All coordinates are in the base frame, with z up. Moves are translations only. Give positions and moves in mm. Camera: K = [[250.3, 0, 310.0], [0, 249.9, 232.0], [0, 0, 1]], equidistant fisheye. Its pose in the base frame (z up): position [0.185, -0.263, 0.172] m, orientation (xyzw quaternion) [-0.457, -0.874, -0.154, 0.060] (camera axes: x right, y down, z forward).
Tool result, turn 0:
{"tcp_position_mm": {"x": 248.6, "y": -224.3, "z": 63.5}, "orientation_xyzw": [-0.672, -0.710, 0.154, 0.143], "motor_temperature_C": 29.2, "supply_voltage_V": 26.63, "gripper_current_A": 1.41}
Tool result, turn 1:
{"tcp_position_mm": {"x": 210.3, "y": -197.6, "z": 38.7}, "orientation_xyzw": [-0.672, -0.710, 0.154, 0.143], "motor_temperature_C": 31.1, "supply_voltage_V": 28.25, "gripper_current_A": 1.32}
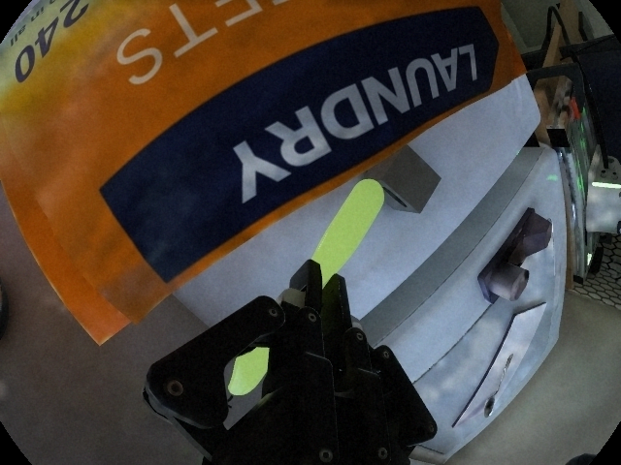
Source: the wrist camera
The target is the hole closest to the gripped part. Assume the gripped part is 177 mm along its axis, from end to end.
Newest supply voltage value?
28.25 V
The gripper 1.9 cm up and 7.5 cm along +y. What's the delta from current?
{"x": 0.0, "y": 75.0, "z": 19.0}
